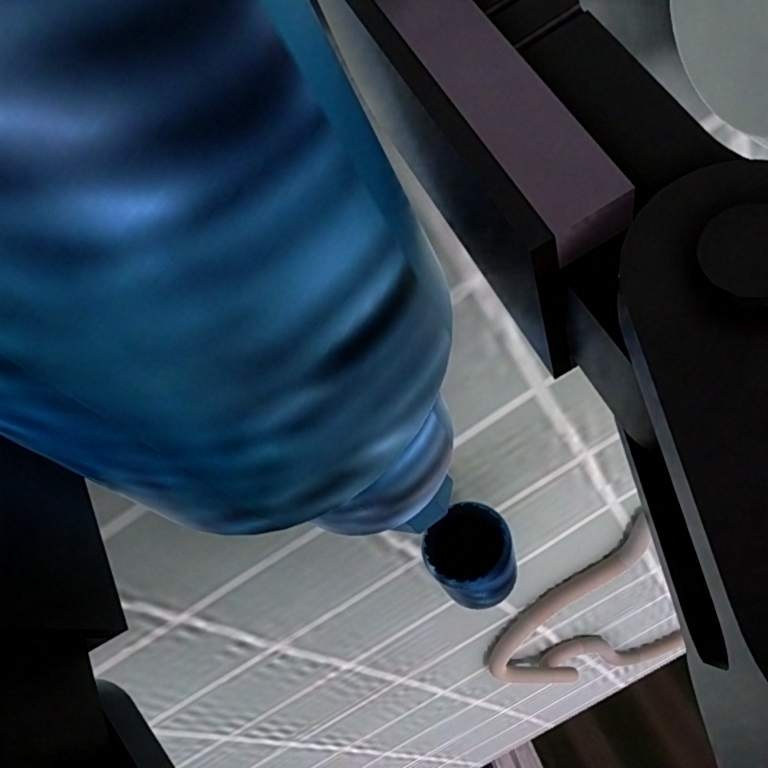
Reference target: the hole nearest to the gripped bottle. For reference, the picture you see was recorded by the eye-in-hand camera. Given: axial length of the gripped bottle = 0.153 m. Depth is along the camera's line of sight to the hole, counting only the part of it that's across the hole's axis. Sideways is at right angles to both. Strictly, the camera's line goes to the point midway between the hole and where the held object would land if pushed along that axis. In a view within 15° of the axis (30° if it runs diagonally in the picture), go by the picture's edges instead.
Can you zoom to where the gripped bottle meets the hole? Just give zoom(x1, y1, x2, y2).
zoom(220, 280, 610, 670)
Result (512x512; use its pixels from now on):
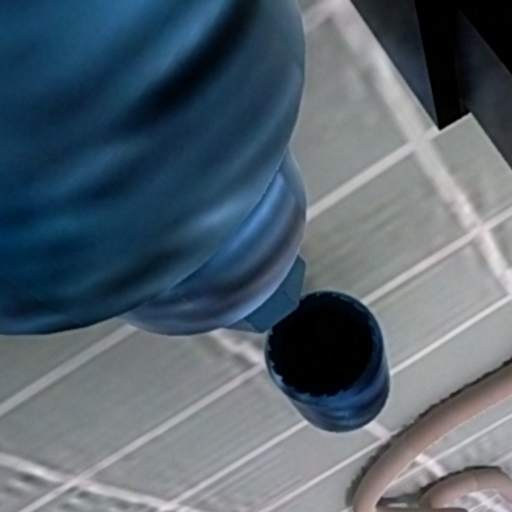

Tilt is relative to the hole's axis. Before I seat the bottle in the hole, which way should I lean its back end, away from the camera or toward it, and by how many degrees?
Away from the camera, by 4 degrees.
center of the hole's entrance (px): x=321, y=343
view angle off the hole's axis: 23°
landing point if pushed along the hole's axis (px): x=298, y=362
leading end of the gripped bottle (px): x=252, y=279
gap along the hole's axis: 31 mm
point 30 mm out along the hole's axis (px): x=281, y=259
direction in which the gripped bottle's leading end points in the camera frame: [0.33, 0.44, 0.84]
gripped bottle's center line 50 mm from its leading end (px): x=74, y=98

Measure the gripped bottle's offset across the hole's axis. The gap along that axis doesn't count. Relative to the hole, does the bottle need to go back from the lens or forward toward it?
Back from the lens, 1 mm.

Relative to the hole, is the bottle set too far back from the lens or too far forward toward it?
Too far forward toward the lens, 1 mm.
